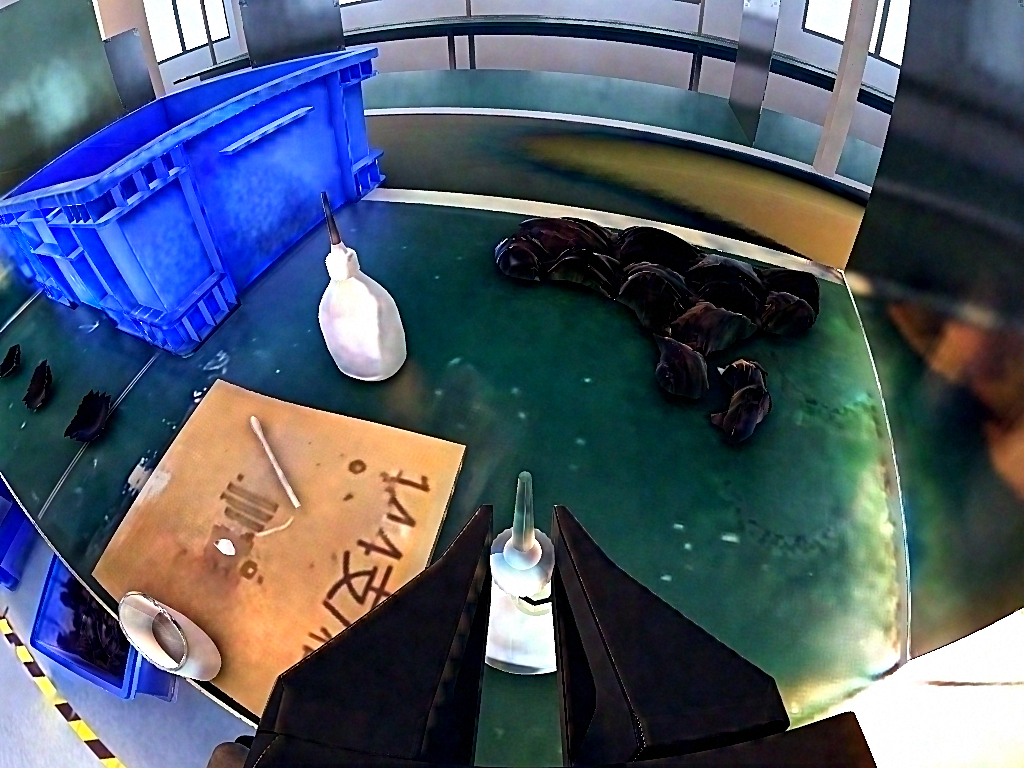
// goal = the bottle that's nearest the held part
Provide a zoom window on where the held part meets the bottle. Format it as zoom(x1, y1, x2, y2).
zoom(450, 490, 590, 630)
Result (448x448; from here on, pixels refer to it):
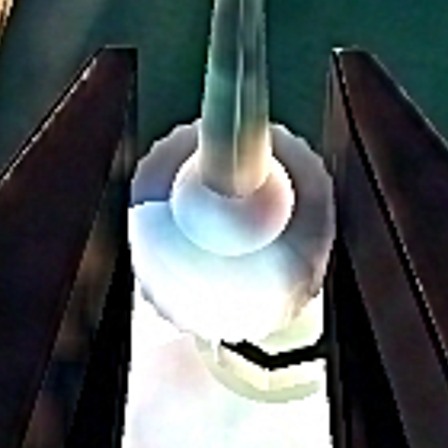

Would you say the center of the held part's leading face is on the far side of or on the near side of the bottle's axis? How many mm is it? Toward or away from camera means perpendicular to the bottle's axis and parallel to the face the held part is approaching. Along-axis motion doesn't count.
3.1 mm to the far side

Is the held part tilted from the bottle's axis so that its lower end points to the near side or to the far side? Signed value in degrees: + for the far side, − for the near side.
-1.7

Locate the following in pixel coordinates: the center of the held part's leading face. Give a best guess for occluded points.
(230, 250)

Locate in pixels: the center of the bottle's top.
(279, 300)

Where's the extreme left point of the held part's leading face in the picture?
(129, 242)

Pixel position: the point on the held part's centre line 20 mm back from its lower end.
(233, 154)

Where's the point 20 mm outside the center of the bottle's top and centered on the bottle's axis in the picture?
(289, 222)

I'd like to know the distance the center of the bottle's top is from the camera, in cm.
12.3 cm

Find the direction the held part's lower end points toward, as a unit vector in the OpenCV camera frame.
[0.01, 0.68, 0.73]

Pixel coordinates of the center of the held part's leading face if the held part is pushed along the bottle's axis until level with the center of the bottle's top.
(229, 262)
